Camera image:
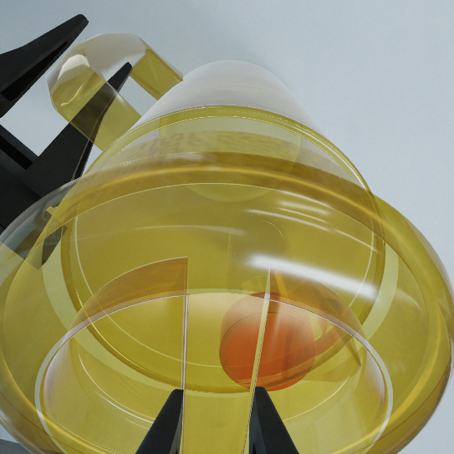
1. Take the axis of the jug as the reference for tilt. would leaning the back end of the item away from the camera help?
no

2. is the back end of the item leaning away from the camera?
yes

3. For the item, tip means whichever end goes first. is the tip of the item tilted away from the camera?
no

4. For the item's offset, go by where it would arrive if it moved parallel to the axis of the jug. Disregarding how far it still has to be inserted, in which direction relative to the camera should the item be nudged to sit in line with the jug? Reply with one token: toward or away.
away

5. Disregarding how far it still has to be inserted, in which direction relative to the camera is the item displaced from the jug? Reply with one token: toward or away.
toward
